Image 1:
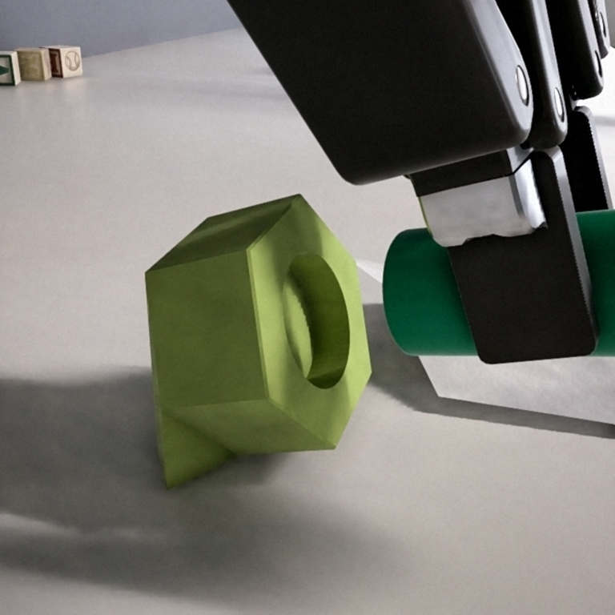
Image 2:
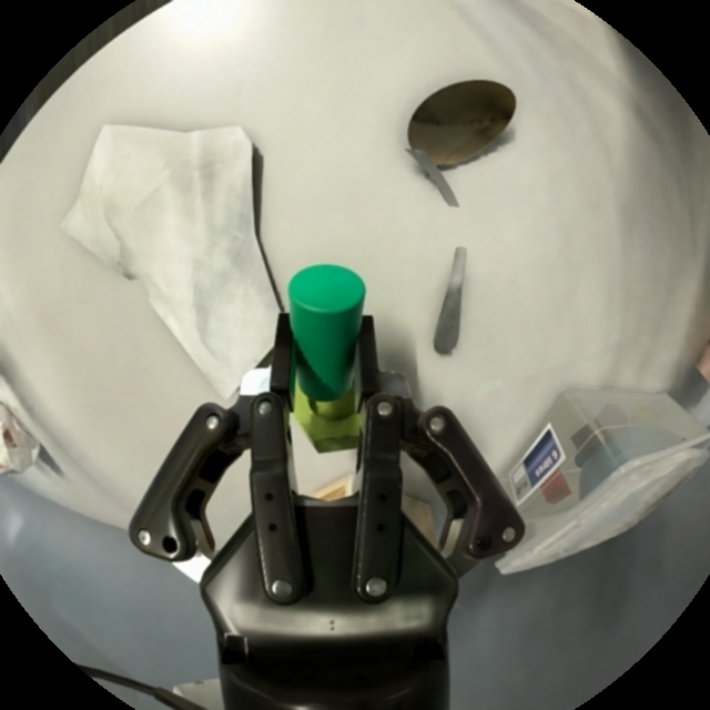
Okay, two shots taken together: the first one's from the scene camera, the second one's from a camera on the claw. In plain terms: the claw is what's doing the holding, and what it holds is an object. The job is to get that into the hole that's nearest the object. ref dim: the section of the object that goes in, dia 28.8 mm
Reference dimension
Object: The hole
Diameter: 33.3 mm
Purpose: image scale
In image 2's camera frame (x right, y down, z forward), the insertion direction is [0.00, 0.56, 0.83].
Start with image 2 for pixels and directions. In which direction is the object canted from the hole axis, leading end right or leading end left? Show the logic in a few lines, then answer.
Leading end at x=324, y=379
50 mm back along its center line: x=326, y=307
If it were straight, that would be at x=313, y=315
The difference has a component of 14.1 px right
At about 2.6 px/mm, that's 14.1 / 2.6 = 5.4 mm
Its rear end leans asin(5.4 / 50) = 6° that way, so its leading end points left
Final answer: Left
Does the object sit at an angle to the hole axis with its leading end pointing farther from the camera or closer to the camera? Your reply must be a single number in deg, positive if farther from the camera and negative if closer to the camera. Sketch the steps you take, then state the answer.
Leading end at x=324, y=379
50 mm back along its center line: x=326, y=307
If it were straight, that would be at x=313, y=315
The difference has a component of 6.0 px farther from the camera
At about 1.89 px/mm, that's 6.0 / 1.89 = 3.2 mm
Its rear end leans asin(3.2 / 50) = 4° that way, so its leading end points closer to the camera
Final answer: -4
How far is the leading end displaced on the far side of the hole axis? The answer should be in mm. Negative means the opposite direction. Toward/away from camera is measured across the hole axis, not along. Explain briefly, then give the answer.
Image 2: leading end at x=324, y=379, hole at x=334, y=394
Image 1: leading end at x=407, y=292, hole at x=319, y=319
Let g be the gap along the axis, d the offset away from image 2's camera, and s the offset to the right in image 2
s ≈ -4.1 mm
In image 2 it looks 8.7 mm out along the axis: 0.44 g + 0.9 d + 0.02 s = 8.7
In image 1 it looks 21.0 mm out along the axis: 0.89 g + 0.23 d - 0.4 s = 21.0
Solving: g = 22.0 mm, d = -1.0 mm
Final answer: -1.0
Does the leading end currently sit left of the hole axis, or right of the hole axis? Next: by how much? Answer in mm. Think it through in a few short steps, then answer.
Leading end at x=324, y=379, hole at x=334, y=394
Gap along the axis ≈ 22.1 mm
Pushed straight in, it lands at x=328, y=397
Its miss has a component of 6.9 px left
Scale that way ≈ 1.69 px/mm
Offset = 6.9 / 1.69 = 4.1 mm
Final answer: 4.1 mm left
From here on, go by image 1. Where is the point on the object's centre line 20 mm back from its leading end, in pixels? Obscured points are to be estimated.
x=494, y=288
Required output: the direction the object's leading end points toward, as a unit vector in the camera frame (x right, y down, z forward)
[-0.85, 0.03, 0.53]
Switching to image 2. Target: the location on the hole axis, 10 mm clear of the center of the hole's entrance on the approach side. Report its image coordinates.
x=333, y=386
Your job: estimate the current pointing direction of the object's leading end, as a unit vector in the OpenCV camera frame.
[-0.09, 0.62, 0.78]
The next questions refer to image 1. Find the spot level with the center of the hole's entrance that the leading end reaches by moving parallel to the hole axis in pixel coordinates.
x=322, y=307
